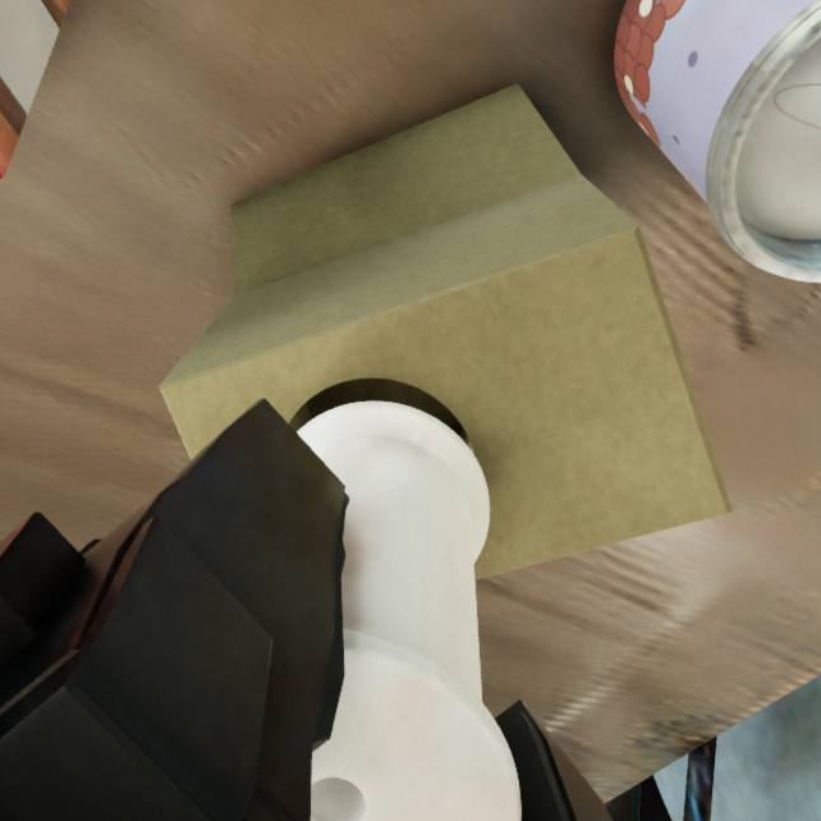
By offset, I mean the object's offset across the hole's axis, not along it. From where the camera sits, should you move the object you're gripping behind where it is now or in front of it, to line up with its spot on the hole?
Behind
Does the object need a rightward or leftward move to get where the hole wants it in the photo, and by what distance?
Leftward, 1.1 mm
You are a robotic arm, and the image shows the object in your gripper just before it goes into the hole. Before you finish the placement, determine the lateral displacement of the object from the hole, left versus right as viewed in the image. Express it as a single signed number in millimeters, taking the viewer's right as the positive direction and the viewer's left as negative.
+1.1 mm
